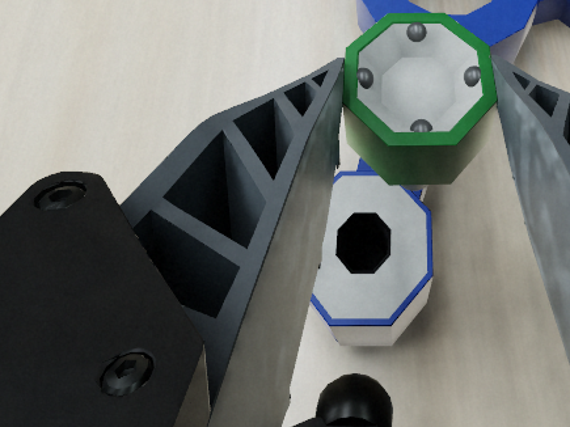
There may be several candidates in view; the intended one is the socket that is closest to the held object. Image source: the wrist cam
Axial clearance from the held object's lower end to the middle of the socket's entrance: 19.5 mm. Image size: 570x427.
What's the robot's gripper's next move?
Swing the held object's upper end 5.4° down in the image, pivoting on its lower end. Shift the held object 12.8 mm left and 11.5 mm down in the image. Then guide it straight in.
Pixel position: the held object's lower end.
(414, 171)
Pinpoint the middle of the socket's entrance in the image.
(363, 242)
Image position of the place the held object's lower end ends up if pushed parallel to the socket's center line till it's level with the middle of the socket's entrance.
(412, 195)
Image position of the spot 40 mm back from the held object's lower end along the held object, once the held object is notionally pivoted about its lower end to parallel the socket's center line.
(419, 103)
